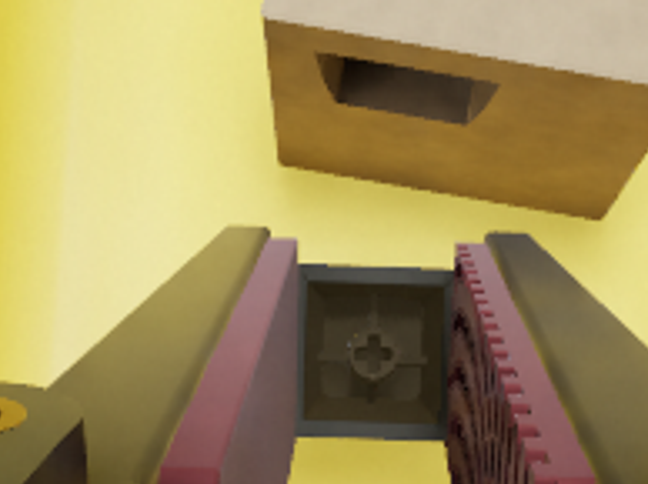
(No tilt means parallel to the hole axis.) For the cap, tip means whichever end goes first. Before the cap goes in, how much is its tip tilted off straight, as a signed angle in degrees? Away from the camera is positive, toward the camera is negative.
-5°
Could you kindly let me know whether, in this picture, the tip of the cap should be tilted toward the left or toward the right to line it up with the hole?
The tip should be tilted toward the right.
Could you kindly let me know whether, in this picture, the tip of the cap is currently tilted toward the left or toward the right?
The tip is tilted toward the left.
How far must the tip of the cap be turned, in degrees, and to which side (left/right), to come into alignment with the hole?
8 degrees, right
